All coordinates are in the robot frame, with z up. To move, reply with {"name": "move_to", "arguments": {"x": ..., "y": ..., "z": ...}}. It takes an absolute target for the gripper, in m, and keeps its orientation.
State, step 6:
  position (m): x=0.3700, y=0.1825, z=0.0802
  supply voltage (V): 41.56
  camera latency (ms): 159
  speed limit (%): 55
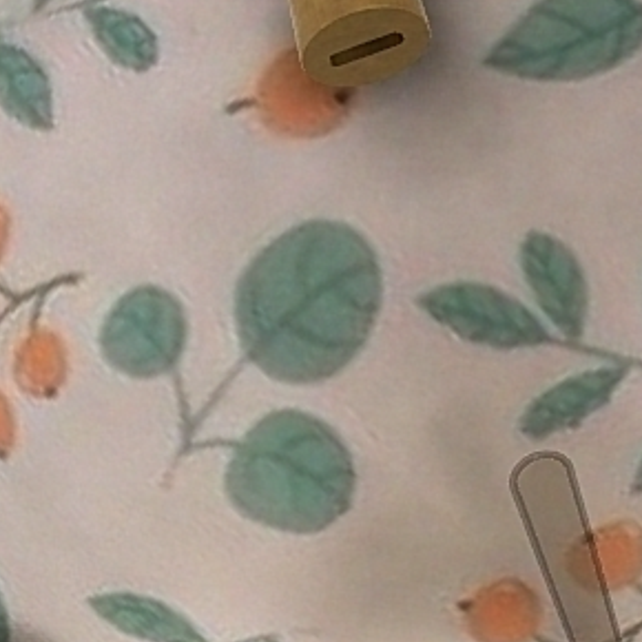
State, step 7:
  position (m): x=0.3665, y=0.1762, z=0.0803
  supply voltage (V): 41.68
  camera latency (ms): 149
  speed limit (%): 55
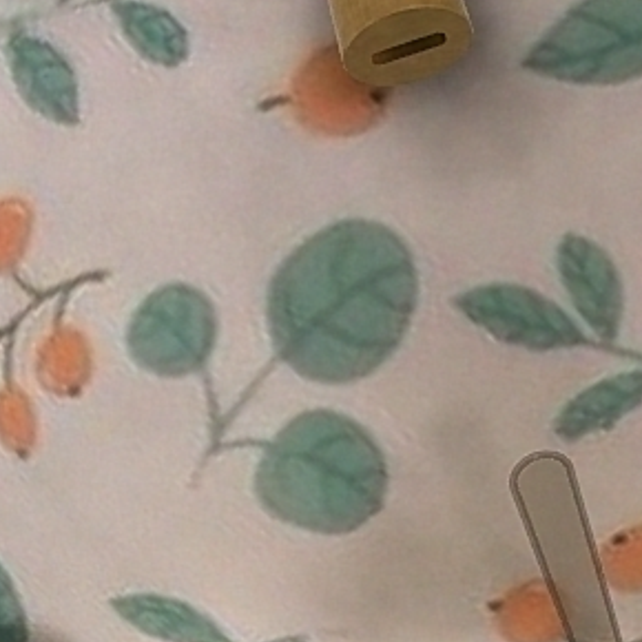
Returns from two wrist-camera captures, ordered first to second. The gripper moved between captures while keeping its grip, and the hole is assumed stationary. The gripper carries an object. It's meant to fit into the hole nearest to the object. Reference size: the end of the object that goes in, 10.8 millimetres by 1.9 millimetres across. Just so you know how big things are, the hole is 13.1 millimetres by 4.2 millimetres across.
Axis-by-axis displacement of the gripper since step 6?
x=-0.0035, y=-0.0063, z=0.0001
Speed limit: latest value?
55%
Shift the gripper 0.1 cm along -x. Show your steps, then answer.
Now at x=0.3665, y=0.1762, z=0.0803
Move by x=-0.0010, y=0.0000, z=0.0000
x: 0.3665 - 0.0010 = 0.3655
y: 0.1762 + 0.0000 = 0.1762
z: 0.0803 + 0.0000 = 0.0803
=> {"name": "move_to", "arguments": {"x": 0.3655, "y": 0.1762, "z": 0.0803}}
